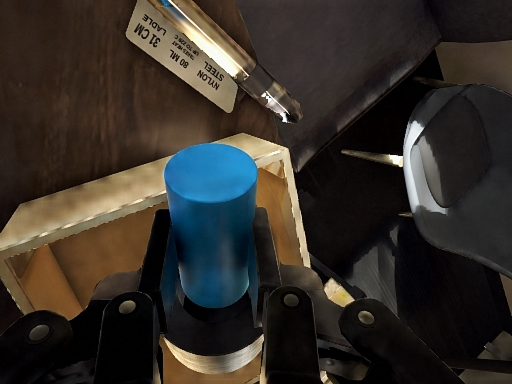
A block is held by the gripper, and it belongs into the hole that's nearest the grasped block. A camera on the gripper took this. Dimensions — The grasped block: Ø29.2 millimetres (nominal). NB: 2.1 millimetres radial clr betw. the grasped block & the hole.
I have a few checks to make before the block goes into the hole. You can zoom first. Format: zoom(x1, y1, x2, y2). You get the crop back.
zoom(70, 90, 340, 360)
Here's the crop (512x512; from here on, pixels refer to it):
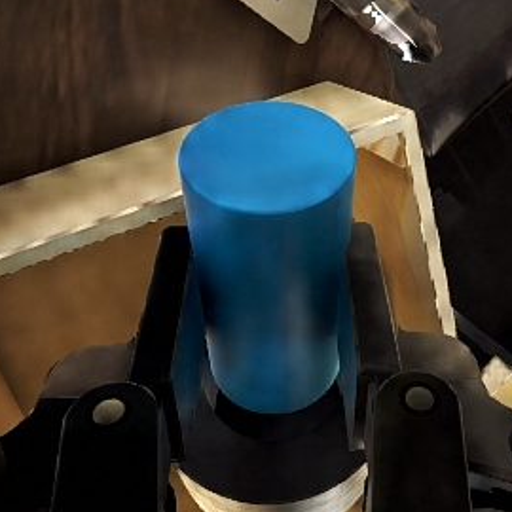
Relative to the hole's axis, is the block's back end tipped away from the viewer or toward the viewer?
Away
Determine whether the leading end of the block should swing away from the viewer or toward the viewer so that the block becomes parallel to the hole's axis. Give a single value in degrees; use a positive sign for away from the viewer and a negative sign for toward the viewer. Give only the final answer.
11
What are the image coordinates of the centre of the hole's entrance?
(275, 367)
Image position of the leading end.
(276, 355)
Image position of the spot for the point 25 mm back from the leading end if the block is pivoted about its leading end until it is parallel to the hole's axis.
(272, 305)
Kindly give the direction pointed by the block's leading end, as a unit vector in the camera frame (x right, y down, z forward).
[-0.06, 0.74, 0.67]
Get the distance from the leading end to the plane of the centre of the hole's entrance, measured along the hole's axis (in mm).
6 mm
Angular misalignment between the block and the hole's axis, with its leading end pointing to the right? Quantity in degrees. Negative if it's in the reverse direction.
-1
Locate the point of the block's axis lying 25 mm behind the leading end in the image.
(273, 285)
